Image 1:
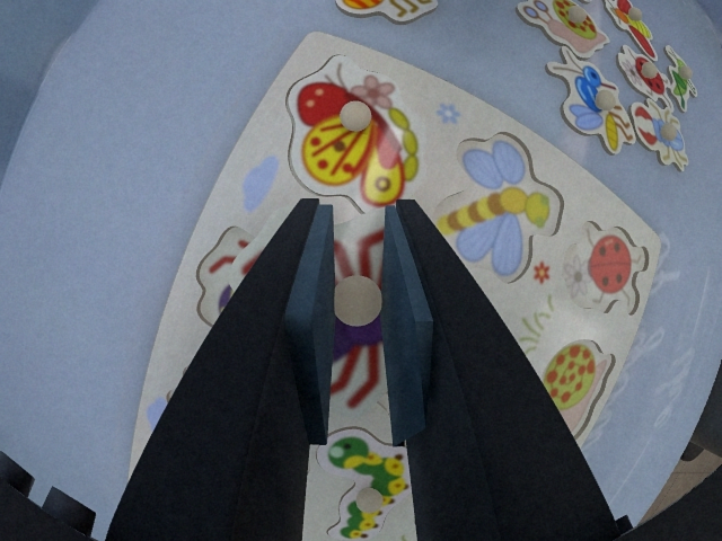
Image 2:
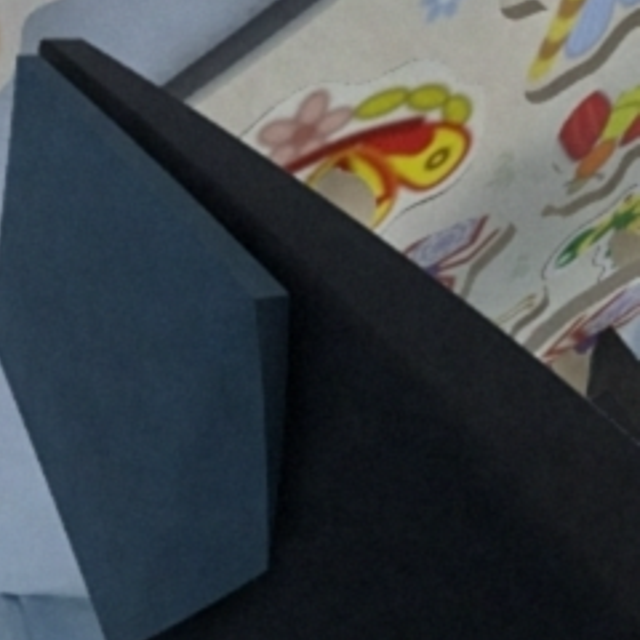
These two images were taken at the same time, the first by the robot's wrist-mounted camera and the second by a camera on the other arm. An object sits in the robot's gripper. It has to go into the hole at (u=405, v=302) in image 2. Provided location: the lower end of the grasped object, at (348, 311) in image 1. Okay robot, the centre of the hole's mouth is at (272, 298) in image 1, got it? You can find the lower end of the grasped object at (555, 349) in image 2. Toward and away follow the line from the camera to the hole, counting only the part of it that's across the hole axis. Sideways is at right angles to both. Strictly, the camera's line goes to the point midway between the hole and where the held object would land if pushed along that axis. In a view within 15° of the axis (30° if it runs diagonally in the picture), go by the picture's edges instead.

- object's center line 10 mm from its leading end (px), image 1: (347, 317)
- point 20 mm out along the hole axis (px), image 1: (257, 304)
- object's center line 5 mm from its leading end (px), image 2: (564, 368)
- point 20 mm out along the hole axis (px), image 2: (436, 369)
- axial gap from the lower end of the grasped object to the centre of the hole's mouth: 35.3 mm
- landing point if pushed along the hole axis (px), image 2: (486, 224)
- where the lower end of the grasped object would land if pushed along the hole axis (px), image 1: (349, 297)
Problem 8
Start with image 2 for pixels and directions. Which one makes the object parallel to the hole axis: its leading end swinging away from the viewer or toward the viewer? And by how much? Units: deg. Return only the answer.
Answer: 0°
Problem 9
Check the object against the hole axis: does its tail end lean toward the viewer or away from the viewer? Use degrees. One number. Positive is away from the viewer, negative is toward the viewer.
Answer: 0
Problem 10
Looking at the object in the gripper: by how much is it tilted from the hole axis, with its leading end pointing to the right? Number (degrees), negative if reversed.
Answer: 1
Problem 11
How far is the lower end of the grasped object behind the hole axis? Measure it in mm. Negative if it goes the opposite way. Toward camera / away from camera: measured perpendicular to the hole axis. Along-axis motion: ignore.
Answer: -11.9
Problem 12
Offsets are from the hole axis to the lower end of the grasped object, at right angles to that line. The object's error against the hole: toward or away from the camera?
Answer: Toward
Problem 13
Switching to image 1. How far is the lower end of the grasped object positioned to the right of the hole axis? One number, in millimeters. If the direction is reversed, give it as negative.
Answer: 30.1
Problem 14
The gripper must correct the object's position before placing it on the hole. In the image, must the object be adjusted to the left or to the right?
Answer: To the left
